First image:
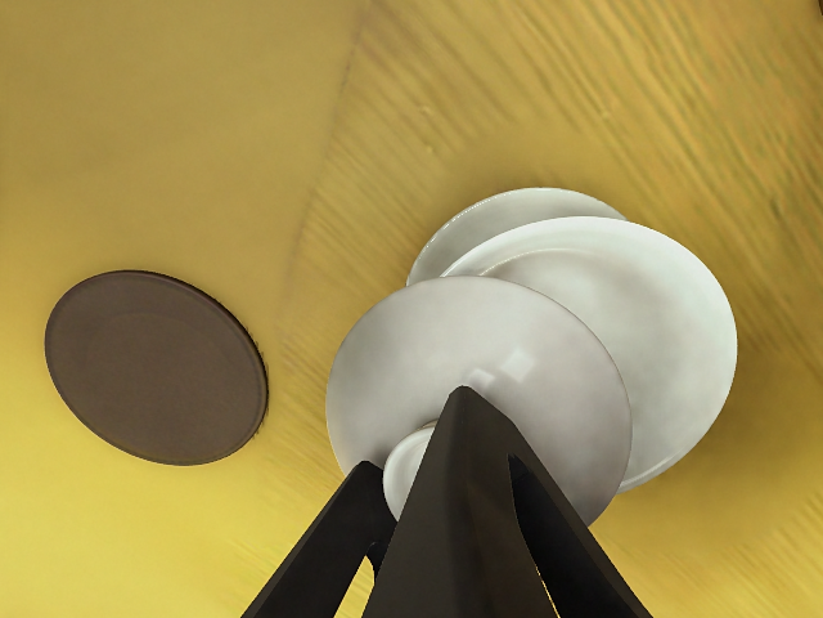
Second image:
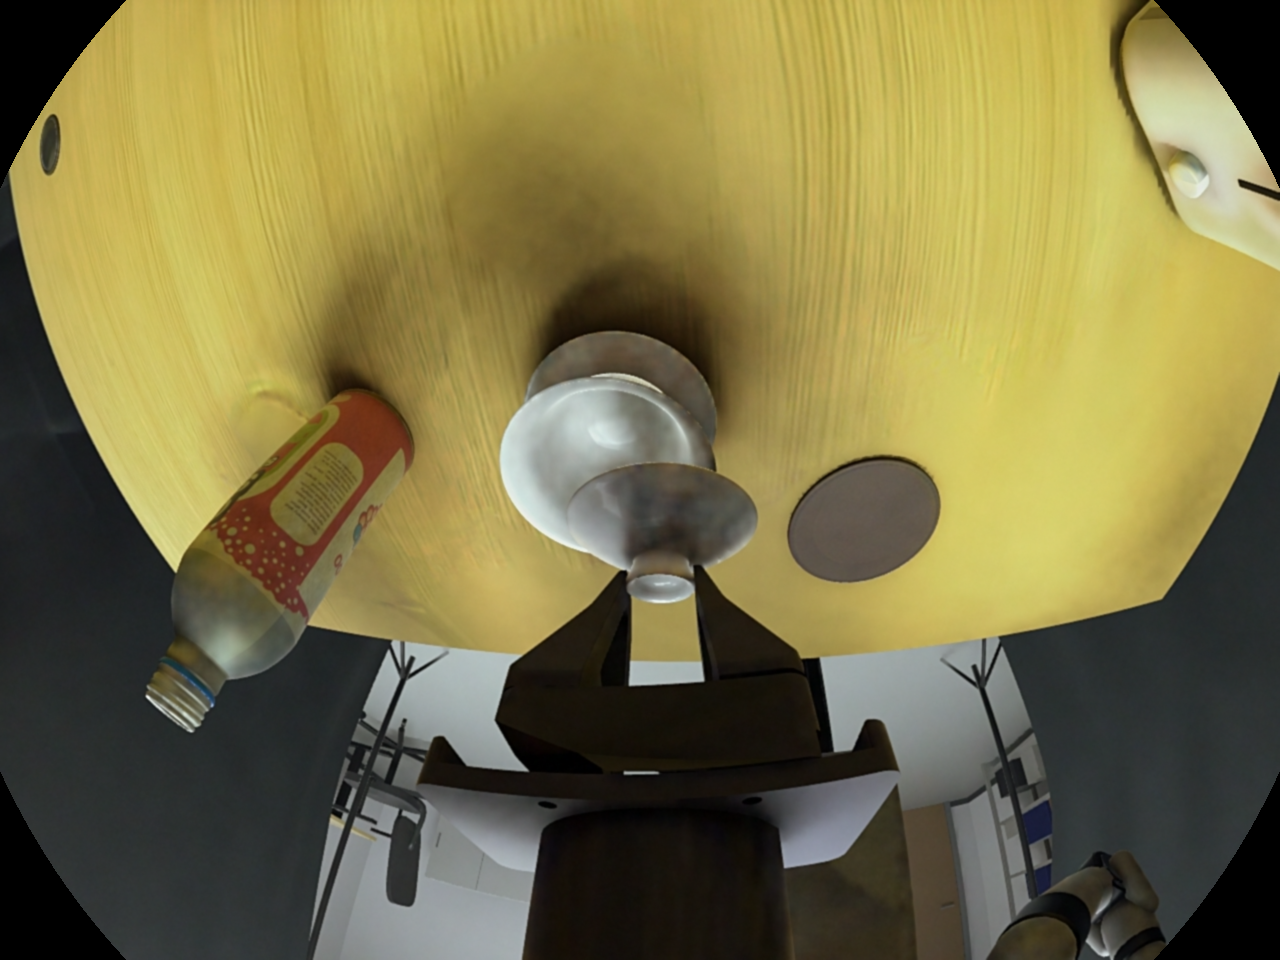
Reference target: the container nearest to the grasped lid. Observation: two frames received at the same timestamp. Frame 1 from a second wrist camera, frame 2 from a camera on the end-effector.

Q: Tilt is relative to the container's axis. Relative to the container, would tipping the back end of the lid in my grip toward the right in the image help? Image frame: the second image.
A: No

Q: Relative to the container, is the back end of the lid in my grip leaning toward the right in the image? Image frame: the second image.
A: Yes

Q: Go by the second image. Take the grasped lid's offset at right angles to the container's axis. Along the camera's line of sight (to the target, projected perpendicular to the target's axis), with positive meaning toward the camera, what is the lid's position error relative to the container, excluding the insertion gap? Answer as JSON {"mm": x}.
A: {"mm": -8.9}

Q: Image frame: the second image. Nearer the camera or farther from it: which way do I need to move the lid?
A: Nearer the camera.

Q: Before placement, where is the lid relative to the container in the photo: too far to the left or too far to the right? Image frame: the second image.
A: It's too far to the right.

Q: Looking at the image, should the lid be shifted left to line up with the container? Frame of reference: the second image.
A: Yes

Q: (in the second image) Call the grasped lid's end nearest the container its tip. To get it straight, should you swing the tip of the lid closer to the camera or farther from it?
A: farther

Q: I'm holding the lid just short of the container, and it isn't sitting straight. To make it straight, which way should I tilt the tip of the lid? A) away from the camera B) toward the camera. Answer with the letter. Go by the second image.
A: A

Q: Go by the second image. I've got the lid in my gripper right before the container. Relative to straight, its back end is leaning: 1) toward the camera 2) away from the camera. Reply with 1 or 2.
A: 2
